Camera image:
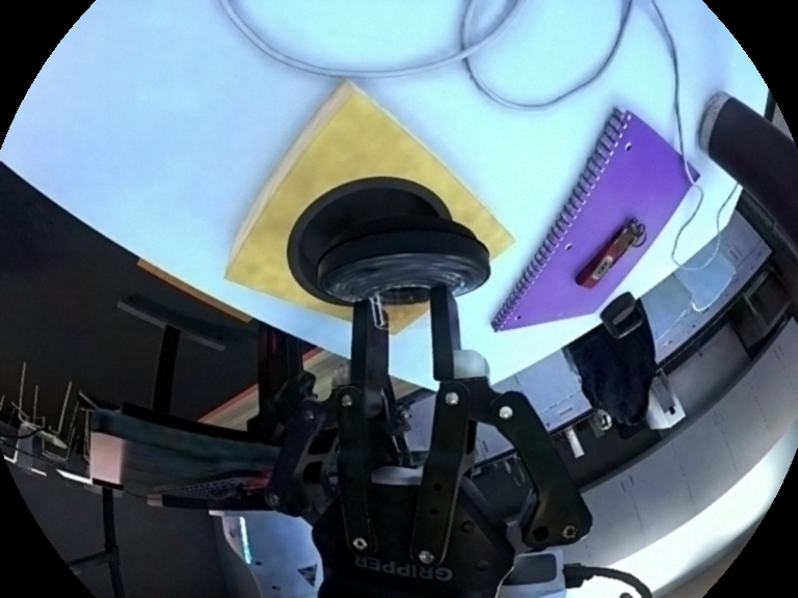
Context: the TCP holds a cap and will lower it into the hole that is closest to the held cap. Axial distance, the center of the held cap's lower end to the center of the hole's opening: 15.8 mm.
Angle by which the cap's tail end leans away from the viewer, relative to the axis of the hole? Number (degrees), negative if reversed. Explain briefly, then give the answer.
If it were straight, the cap would be seen about 45° from end-on
It's seen about 67° from end-on
Its tail end leans 67 - 45 = 22° away from the viewer, so its leading end points toward the viewer
Final answer: 22

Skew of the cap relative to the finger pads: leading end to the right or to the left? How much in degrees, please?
0°

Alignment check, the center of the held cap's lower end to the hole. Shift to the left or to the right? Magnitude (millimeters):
left, 13.6 mm

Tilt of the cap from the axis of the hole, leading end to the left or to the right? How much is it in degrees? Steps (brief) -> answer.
Leading end at (402, 253)
30 mm back along its center line: (407, 317)
If it were straight, that would be at (422, 303)
The difference has a component of 17.4 px to the left
At about 2.4 px/mm, that's 17.4 / 2.4 = 7.2 mm
Its tail end leans asin(7.2 / 30) = 14° that way, so its leading end points to the right
Final answer: right, 14°

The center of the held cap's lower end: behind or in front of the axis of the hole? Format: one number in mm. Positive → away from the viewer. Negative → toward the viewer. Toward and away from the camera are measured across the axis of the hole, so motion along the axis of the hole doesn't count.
-8.8
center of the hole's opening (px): (373, 253)
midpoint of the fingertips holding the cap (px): (408, 301)
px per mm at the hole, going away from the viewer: 1.4
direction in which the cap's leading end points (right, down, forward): [-0.06, -0.97, 0.25]
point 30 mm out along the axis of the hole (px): (386, 297)
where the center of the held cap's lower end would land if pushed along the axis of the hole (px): (394, 233)
